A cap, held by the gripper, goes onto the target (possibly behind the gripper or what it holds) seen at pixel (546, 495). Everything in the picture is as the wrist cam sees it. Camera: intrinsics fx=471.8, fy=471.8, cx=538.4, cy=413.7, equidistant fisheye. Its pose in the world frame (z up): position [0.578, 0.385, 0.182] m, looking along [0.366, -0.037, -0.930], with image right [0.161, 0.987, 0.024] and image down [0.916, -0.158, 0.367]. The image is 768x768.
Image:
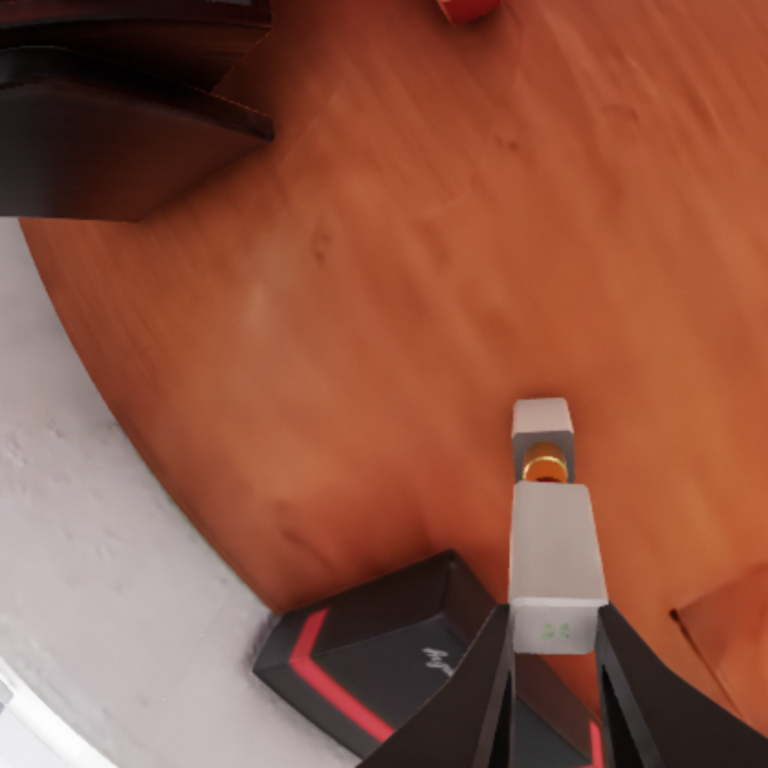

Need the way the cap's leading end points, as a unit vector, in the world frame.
[-0.11, 0.02, -0.99]
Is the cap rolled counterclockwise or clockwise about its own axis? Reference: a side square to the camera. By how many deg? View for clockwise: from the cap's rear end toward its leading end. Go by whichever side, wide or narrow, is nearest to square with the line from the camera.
Clockwise, 9°
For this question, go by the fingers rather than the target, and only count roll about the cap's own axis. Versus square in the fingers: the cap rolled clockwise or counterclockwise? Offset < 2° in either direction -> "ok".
Clockwise
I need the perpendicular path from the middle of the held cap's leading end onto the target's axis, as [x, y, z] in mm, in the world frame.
[-2.4, 0.2, 0.0]
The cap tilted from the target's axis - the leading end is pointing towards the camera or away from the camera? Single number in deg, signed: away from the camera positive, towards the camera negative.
-6
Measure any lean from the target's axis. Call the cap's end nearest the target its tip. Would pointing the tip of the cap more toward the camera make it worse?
Yes
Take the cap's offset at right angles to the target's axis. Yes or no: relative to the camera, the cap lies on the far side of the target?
Yes
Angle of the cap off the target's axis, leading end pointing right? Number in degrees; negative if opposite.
0
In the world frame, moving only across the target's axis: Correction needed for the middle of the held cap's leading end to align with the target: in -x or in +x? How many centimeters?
-x, 0.2 cm
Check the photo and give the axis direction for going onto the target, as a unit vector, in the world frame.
[0.00, 0.00, -1.00]
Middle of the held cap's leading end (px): [548, 511]
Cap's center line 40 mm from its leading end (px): [555, 618]
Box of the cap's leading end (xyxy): [510, 480, 589, 539]
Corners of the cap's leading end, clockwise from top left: [514, 480], [589, 484], [578, 539], [510, 535]
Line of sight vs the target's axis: 32°
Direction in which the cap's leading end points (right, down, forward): [-0.02, -0.47, 0.88]
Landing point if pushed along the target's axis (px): [547, 501]
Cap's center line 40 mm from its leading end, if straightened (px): [555, 606]
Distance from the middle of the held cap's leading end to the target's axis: 0.2 cm
